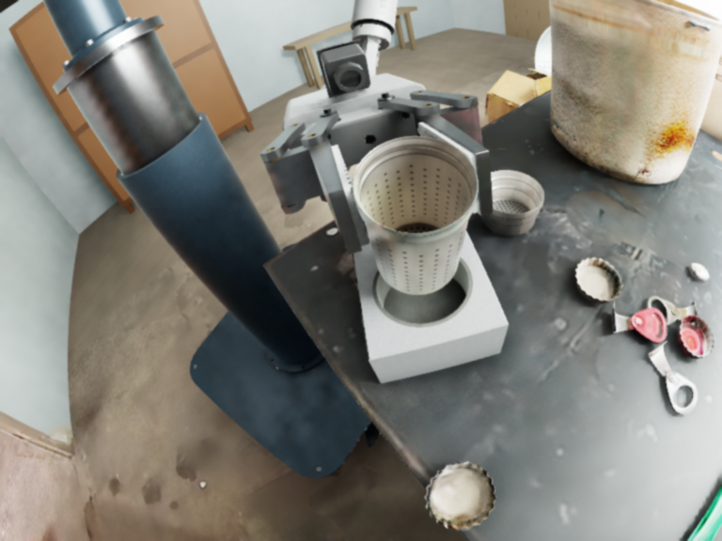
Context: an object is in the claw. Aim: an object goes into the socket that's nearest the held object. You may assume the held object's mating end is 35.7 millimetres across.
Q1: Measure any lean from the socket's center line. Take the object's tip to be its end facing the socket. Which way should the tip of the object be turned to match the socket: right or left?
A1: Right

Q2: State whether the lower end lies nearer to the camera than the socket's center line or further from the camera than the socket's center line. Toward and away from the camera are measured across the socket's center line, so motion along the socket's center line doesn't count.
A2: Further

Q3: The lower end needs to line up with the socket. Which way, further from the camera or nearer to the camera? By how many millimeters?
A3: Nearer, 7.7 mm

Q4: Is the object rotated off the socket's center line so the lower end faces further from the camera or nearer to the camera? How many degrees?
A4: Further, 15 degrees

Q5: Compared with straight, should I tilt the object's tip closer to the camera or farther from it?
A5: Closer to the camera.

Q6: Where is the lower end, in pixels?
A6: x=417, y=257

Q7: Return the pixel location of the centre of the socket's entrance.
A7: x=422, y=282

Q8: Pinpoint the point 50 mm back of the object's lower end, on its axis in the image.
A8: x=415, y=186

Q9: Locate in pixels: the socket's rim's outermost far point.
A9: x=416, y=248

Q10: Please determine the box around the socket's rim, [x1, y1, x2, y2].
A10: [376, 247, 468, 323]

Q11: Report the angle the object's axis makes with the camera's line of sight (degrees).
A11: 26 degrees

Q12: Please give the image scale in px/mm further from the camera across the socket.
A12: 1.8

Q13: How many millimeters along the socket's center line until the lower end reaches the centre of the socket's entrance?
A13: 8.3 mm

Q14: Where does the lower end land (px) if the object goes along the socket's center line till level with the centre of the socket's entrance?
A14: x=419, y=269

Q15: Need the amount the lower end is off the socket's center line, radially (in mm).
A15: 7.7 mm
